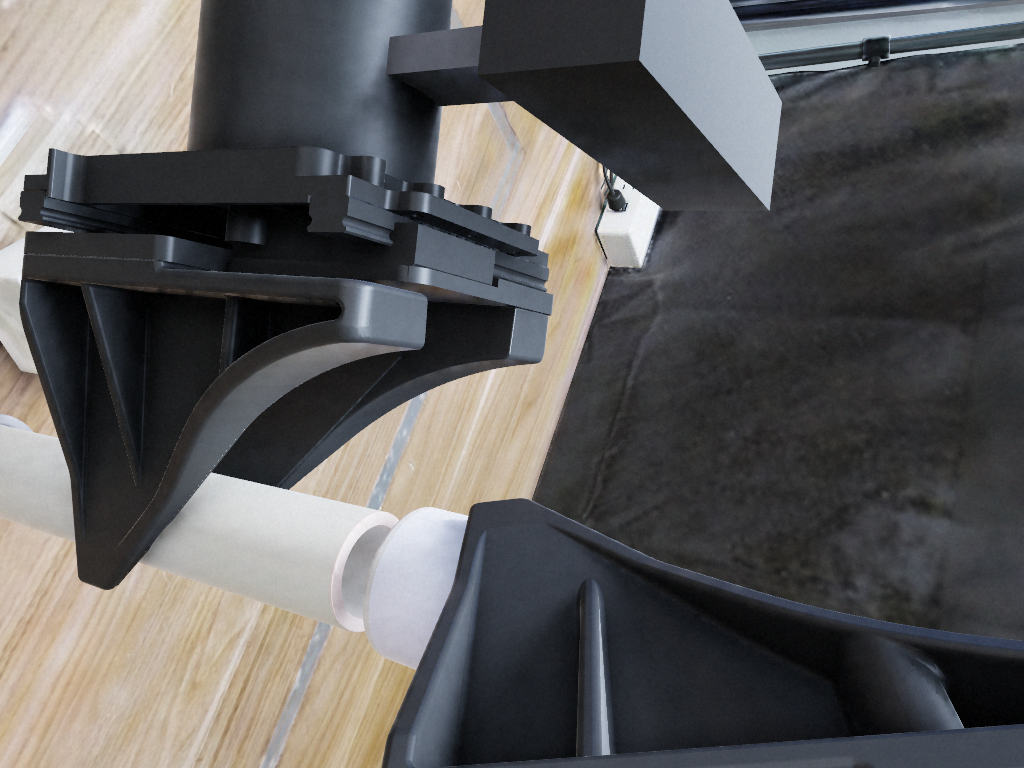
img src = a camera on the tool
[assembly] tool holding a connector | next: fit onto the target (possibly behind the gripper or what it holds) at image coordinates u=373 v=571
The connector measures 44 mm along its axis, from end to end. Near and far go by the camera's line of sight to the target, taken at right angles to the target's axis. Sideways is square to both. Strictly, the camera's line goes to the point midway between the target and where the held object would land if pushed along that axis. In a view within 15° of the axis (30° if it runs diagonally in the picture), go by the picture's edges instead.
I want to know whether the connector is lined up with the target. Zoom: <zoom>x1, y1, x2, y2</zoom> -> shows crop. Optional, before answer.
<zoom>280, 450, 520, 690</zoom>
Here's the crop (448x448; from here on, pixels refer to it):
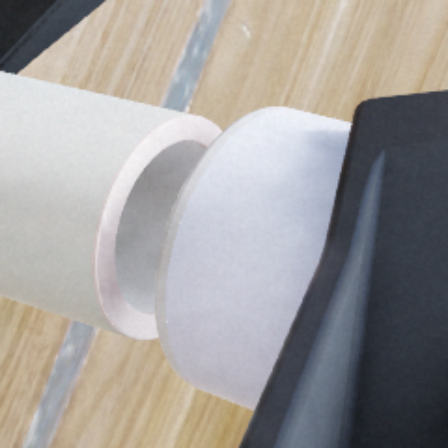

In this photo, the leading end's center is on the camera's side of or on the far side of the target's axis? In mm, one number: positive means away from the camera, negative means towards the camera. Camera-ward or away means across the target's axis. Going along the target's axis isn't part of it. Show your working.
Leading end at [245, 245], target at [173, 227]
Gap along the axis ≈ 8.4 mm
Pushed straight on, it lands at [189, 229]
Its miss has a component of 16.1 px away from the camera
Scale that way ≈ 4.79 px/mm
Offset = 16.1 / 4.79 = 3.4 mm
So: +3.4

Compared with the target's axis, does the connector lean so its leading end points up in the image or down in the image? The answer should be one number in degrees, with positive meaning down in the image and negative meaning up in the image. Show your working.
Leading end at [245, 245]
10 mm back along its center line: [314, 266]
If it were straight, that would be at [316, 264]
The difference has a component of 2.6 px down in the image
At about 8.99 px/mm, that's 2.6 / 8.99 = 0.3 mm
Its rear end leans asin(0.3 / 10) = 2° that way, so its leading end points up in the image
So: -2

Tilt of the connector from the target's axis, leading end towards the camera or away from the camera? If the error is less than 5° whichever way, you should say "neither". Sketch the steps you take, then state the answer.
Leading end at [245, 245]
10 mm back along its center line: [314, 266]
If it were straight, that would be at [316, 264]
The difference has a component of 1.0 px towards the camera
At about 4.32 px/mm, that's 1.0 / 4.32 = 0.2 mm
Its rear end leans asin(0.2 / 10) = 1° that way, so its leading end points away from the camera
So: neither

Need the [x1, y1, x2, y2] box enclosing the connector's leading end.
[150, 104, 327, 388]

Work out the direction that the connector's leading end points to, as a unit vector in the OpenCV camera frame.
[-0.86, -0.12, 0.50]

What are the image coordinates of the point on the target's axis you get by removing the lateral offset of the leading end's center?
[230, 242]
